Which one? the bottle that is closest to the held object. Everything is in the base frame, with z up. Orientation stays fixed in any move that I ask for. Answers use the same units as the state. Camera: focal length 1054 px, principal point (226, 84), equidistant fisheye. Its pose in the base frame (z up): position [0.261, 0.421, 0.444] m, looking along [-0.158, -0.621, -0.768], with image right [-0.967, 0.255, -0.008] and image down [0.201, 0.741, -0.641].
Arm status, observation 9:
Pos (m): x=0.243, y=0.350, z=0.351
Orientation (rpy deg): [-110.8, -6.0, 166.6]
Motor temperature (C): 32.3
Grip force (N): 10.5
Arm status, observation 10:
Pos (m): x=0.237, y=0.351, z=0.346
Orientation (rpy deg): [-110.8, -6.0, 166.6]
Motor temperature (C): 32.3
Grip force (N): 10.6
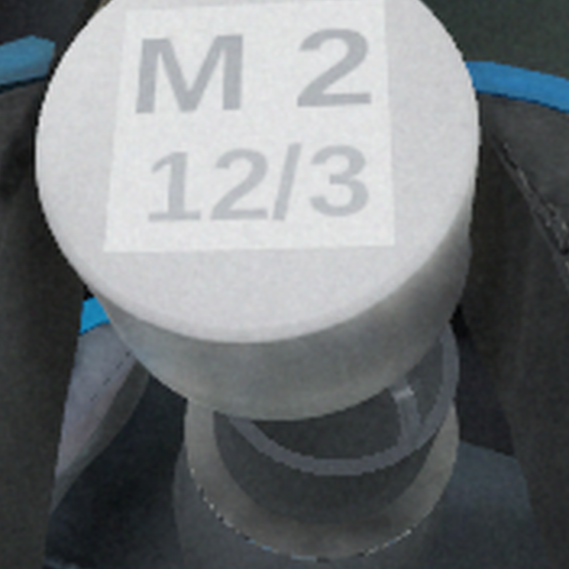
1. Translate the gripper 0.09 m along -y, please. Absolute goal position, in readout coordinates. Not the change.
x=0.237, y=0.261, z=0.346
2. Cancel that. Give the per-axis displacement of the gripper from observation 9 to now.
x=-0.006, y=0.001, z=-0.005
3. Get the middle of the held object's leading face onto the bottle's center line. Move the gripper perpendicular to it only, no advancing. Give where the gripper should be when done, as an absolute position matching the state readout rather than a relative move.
x=0.228, y=0.351, z=0.346
